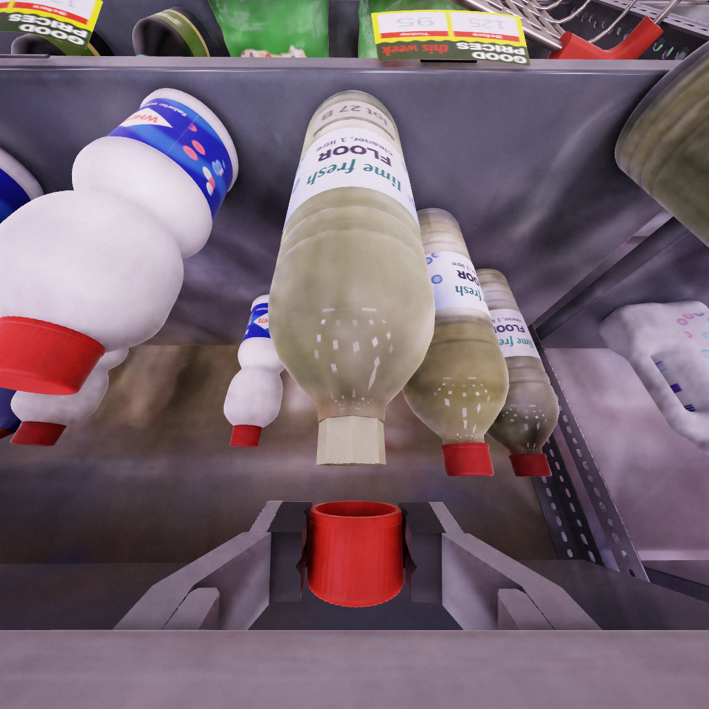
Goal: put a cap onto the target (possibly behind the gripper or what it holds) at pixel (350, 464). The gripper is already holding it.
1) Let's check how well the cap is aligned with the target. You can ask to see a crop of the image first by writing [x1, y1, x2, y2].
[250, 400, 450, 600]
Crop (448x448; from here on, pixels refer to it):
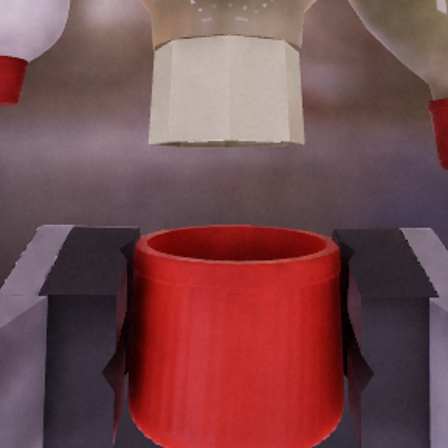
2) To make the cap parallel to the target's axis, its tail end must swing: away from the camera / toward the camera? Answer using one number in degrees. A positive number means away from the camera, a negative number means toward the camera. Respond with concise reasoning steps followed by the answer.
If it were straight, the cap would be seen about 95° from end-on
It's seen about 99° from end-on
Its tail end leans 99 - 95 = 4° away from the camera, so its leading end points toward the camera
Final answer: -4
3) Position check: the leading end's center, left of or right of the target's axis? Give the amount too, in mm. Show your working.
Leading end at (236, 241), target at (226, 144)
Gap along the axis ≈ 13.1 mm
Pushed straight on, it lands at (236, 144)
Its miss has a component of 10.2 px right
Scale that way ≈ 6.12 px/mm
Offset = 10.2 / 6.12 = 1.7 mm
Final answer: Right, 1.7 mm
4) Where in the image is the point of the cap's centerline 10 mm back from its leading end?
(236, 324)
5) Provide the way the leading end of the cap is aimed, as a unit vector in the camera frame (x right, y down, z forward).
[0.01, -0.91, 0.42]
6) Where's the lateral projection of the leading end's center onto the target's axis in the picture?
(225, 240)
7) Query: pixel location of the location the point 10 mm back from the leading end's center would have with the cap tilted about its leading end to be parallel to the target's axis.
(237, 325)
